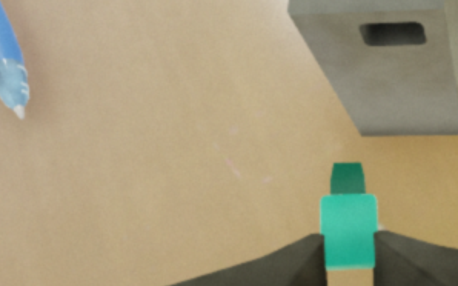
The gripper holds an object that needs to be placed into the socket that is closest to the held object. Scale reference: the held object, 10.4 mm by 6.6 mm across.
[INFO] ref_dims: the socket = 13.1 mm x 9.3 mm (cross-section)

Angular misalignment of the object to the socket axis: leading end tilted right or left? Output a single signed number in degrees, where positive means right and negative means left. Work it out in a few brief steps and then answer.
Leading end at [347, 164]
10 mm back along its center line: [348, 215]
If it were straight, that would be at [343, 215]
The difference has a component of 5.3 px right
At about 5.44 px/mm, that's 5.3 / 5.44 = 1.0 mm
Its tail end leans asin(1.0 / 10) = 6° that way, so its leading end points left
Answer: -6
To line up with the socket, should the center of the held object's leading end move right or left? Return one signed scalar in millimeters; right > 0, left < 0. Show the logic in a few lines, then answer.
Leading end at [347, 164], socket at [393, 34]
Gap along the axis ≈ 27.3 mm
Pushed straight in, it lands at [356, 38]
Its miss has a component of 35.9 px left
Scale that way ≈ 4.91 px/mm
Offset = 35.9 / 4.91 = 7.3 mm
Answer: 7.3
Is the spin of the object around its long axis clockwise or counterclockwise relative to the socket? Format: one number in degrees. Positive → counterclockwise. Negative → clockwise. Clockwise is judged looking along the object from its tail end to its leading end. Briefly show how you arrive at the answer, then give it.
Across its leading end, its midline runs from [331, 164] to [362, 164]
Matched to the socket, that would run from [332, 166] to [362, 162]
So it's rolled about 13° clockwise
Answer: -13
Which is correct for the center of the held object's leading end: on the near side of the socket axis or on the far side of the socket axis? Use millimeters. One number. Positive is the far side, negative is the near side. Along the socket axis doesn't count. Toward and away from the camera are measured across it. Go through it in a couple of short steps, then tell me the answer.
Leading end at [347, 164], socket at [393, 34]
Gap along the axis ≈ 27.3 mm
Pushed straight in, it lands at [356, 38]
Its miss has a component of 6.3 px to the far side
Scale that way ≈ 2.41 px/mm
Offset = 6.3 / 2.41 = 2.6 mm
Answer: 2.6
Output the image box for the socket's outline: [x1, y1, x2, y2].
[356, 21, 427, 46]
